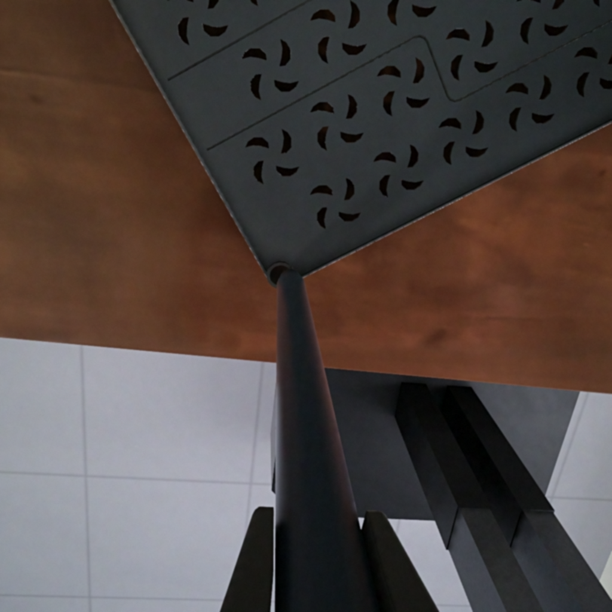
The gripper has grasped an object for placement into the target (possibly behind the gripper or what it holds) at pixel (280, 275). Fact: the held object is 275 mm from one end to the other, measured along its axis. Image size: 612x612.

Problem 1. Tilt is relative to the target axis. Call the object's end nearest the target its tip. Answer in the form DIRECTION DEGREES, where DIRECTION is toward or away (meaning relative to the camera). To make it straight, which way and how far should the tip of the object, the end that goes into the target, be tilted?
toward 8
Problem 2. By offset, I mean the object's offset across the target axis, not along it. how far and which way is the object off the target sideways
5.5 mm right
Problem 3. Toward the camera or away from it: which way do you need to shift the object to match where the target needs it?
Toward
